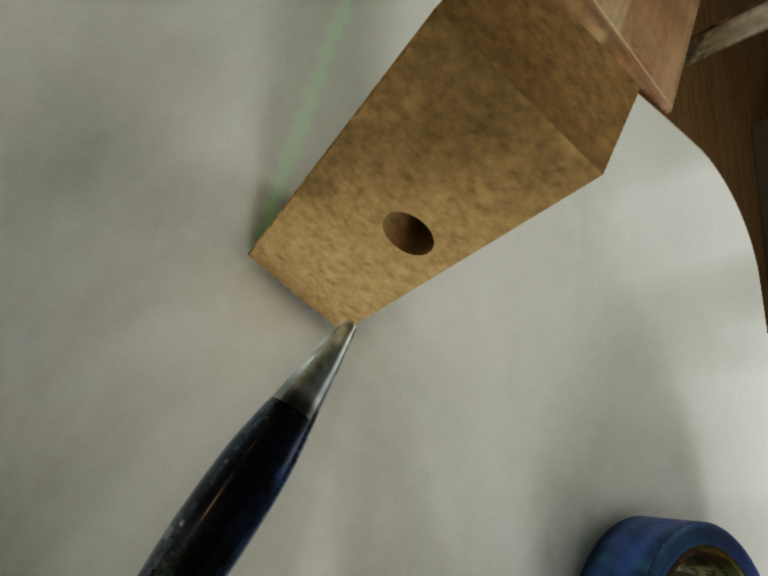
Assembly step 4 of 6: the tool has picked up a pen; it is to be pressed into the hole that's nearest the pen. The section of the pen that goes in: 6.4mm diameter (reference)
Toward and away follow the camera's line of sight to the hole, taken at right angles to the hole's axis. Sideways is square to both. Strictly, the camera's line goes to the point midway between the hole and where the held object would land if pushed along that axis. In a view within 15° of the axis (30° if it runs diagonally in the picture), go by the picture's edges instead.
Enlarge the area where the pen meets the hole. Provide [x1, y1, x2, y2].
[140, 110, 560, 530]
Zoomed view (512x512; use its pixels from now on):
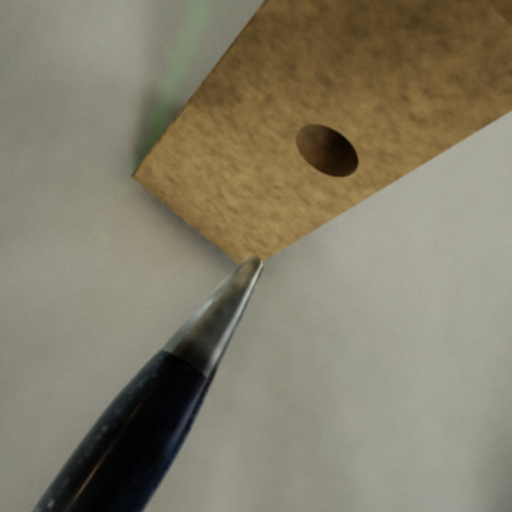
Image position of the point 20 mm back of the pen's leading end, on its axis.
[179, 374]
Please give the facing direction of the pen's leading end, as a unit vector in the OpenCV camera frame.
[0.49, -0.75, 0.44]
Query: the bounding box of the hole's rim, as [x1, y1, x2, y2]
[296, 124, 358, 176]
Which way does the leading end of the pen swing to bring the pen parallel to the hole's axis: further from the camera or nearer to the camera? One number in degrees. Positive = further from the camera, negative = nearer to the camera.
6
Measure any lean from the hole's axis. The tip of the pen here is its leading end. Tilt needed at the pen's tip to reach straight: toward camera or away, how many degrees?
Away, 6°
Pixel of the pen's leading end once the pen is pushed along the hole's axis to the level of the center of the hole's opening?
[333, 144]
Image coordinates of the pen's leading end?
[256, 259]
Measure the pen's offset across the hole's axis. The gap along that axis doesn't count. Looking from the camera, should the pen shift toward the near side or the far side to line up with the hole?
Far side
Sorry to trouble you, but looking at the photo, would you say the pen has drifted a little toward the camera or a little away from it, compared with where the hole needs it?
toward
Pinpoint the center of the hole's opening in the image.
[326, 151]
